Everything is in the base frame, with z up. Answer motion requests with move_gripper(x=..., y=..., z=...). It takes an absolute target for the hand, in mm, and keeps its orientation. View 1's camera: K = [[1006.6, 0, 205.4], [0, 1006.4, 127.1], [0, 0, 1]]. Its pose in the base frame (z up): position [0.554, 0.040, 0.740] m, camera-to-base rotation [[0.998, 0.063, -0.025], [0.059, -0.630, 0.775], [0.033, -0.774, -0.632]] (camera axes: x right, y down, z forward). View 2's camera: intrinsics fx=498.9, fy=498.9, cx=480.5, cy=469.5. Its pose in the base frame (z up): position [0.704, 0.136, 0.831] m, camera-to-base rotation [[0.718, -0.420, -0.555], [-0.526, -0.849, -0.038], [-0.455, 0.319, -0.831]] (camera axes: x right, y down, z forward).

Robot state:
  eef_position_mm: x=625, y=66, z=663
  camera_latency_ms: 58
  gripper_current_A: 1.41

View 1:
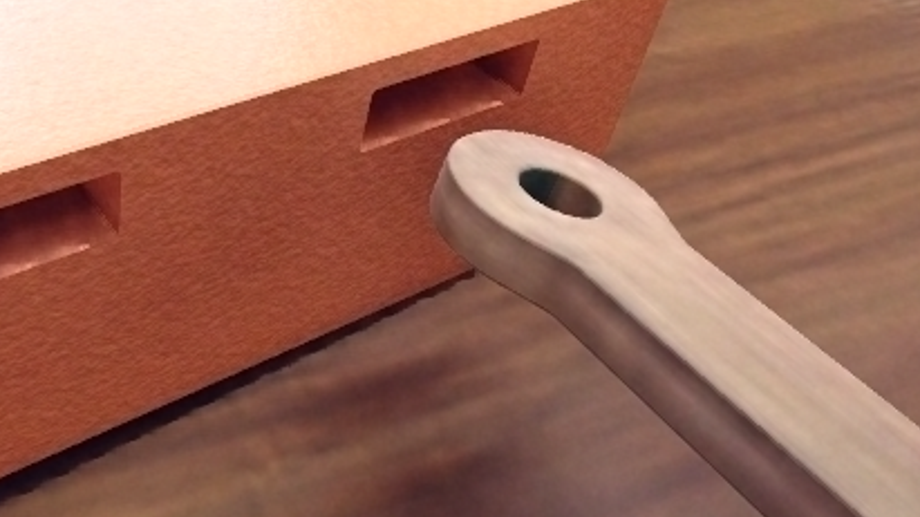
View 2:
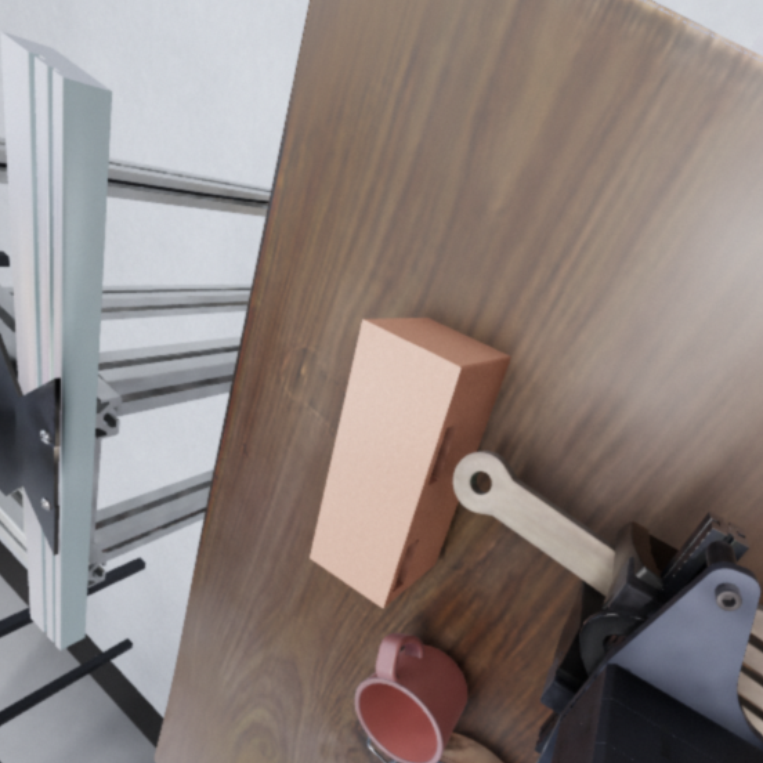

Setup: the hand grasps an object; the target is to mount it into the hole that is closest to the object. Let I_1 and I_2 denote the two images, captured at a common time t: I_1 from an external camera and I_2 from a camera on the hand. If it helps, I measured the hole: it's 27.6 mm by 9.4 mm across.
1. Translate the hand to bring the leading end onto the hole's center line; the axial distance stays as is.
move_gripper(x=627, y=67, z=666)
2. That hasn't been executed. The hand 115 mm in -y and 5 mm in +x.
move_gripper(x=630, y=-49, z=663)
